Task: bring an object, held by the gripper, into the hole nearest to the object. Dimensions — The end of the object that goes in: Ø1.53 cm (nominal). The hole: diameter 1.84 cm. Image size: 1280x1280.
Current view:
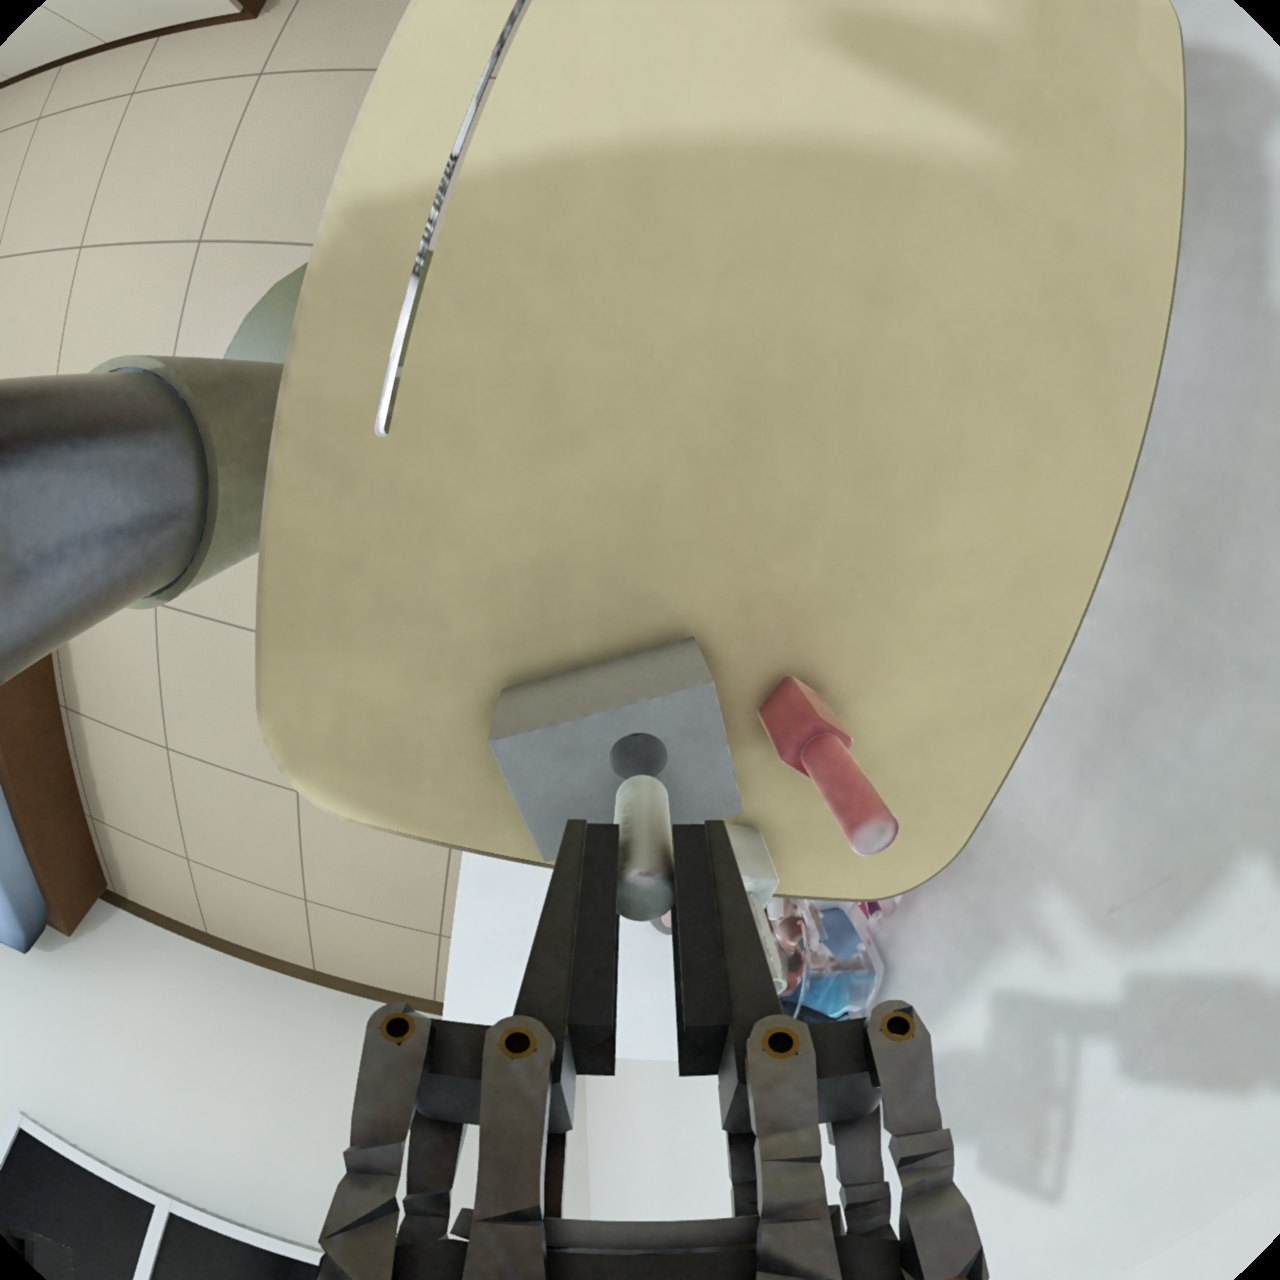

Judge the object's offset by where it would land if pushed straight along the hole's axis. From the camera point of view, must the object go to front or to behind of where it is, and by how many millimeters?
To front, 1 mm
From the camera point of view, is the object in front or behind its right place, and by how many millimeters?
Behind, 1 mm
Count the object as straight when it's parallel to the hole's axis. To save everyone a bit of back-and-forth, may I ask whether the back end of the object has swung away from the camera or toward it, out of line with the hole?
Toward
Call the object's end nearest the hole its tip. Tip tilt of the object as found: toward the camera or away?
As found, the tip is tilted 8° away from the camera.
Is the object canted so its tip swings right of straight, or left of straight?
Right
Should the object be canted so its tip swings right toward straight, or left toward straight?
Left
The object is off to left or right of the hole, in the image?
Left
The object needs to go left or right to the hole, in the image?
Right
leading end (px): [642, 795]
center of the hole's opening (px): [638, 757]
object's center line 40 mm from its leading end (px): [645, 877]
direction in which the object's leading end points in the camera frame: [-0.02, -0.24, 0.97]
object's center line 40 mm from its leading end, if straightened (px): [656, 894]
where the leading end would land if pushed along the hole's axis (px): [636, 759]
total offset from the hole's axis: 1 mm
